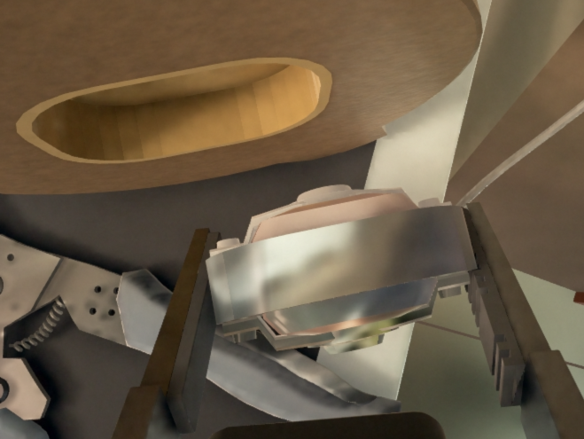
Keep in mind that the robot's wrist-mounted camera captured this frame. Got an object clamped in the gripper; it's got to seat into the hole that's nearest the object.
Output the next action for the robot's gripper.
Swing the object's tail end 2° away from the camera, pivoting on its leading end. Shift the object 28.4 mm left and 3.0 mm towards the camera. Then guide it straight in.
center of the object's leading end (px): [323, 192]
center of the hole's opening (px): [188, 119]
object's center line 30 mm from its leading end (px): [348, 313]
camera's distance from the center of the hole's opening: 15.1 cm
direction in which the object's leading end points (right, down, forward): [-0.21, -0.97, 0.16]
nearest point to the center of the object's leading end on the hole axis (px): [206, 213]
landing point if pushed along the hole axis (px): [303, 101]
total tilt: 2°
